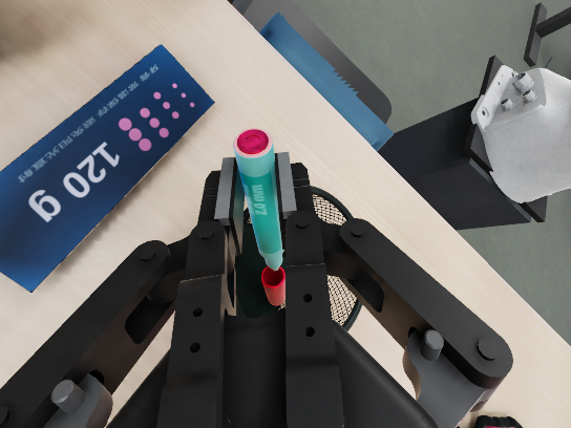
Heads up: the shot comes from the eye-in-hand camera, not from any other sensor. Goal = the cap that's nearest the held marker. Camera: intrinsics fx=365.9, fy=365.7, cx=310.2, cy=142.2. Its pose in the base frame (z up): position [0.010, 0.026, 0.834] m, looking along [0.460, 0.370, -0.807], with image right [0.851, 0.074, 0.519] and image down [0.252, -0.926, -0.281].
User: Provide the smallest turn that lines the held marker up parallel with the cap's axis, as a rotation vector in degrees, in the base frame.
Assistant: [0, 1, 0]
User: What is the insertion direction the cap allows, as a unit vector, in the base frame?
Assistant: [0.50, -0.32, -0.80]
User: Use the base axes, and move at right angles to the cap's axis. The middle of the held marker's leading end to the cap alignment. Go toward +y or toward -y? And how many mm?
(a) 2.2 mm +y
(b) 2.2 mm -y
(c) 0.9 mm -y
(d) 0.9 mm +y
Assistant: b
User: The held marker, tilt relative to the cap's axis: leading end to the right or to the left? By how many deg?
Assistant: right, 1 degree
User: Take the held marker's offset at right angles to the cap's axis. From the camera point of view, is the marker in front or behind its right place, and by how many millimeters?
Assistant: Behind, 1.7 mm
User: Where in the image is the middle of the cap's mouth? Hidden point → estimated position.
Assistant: (273, 275)
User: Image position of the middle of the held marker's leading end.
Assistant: (275, 268)
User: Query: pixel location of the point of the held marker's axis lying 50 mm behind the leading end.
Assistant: (269, 236)
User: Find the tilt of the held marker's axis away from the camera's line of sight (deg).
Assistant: 22 degrees
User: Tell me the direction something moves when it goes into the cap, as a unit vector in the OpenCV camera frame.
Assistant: [-0.01, 0.65, 0.76]
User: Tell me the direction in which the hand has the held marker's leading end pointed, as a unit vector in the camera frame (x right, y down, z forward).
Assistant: [0.00, 0.64, 0.77]
